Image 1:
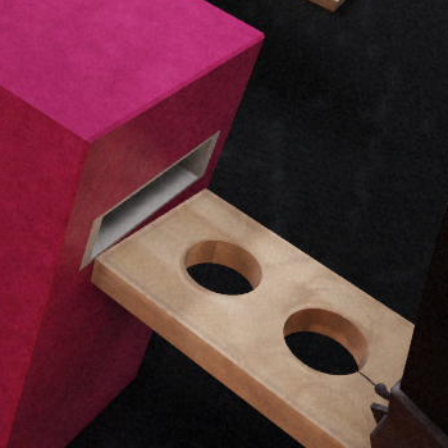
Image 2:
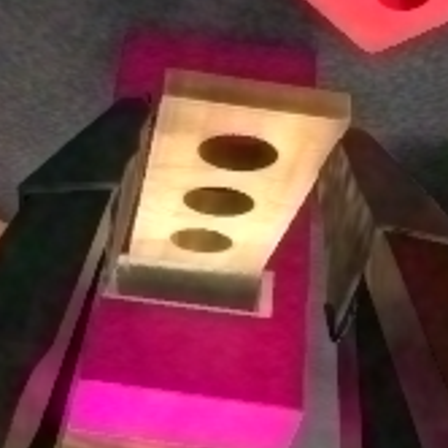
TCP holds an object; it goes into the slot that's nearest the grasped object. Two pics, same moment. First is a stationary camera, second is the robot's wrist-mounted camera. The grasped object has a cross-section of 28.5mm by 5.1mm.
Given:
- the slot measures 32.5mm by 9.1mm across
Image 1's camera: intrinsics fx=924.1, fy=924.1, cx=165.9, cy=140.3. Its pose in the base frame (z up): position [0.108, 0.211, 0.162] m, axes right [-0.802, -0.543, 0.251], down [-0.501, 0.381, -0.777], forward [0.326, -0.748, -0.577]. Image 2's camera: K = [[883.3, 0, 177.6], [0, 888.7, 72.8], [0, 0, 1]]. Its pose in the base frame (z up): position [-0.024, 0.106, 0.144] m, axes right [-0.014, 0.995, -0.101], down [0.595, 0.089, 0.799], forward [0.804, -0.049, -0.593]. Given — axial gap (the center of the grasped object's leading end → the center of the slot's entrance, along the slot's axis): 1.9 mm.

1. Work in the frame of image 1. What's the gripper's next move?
Swing the object's rear end 8° away from the camera, pivoting on its leading end. Twist it 2° clockwise, as seen from its rear end. Shift the object 5.4 mm up in the image and 2.8 mm toward the camera. Then guide it straight in.

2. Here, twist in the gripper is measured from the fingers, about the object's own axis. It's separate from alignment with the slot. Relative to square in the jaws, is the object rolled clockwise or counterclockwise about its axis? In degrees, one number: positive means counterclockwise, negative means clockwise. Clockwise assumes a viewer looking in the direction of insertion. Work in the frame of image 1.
1
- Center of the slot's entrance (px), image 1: x=155, y=195
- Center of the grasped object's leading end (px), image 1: x=150, y=231
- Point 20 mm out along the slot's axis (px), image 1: x=257, y=261
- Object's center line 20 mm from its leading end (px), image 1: x=246, y=299
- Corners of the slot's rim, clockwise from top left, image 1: x=102, y=216, x=212, y=137, x=197, y=177, x=89, y=260
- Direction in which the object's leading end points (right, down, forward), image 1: [-0.75, -0.48, 0.45]
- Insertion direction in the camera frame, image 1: [-0.80, -0.50, 0.33]
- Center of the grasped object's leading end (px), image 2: x=194, y=254
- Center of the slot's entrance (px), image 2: x=185, y=283
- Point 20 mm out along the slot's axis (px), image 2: x=187, y=241
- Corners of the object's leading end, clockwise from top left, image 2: x=131, y=234, x=260, y=251, x=259, y=274, x=128, y=256
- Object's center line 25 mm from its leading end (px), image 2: x=212, y=209
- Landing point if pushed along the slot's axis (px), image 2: x=194, y=258
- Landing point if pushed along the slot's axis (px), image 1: x=141, y=225

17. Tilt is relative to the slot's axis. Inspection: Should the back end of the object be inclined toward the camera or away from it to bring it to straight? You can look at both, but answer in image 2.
The back end should be inclined 5° away from the camera.

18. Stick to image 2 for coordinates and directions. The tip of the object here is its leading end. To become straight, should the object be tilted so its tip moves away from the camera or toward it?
It should be tilted so its tip moves toward the camera.
